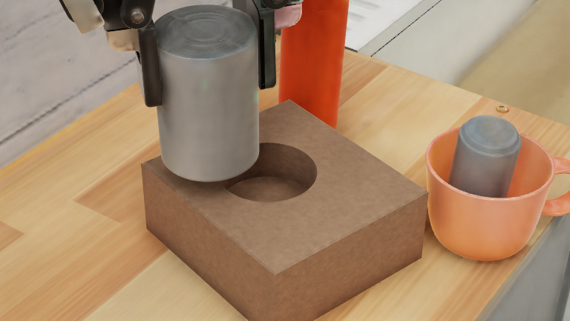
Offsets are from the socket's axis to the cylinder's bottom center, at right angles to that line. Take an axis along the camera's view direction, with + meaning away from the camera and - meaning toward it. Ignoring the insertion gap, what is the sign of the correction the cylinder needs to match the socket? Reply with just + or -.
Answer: +

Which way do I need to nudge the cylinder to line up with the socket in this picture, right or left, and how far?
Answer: Right, 25.2 mm
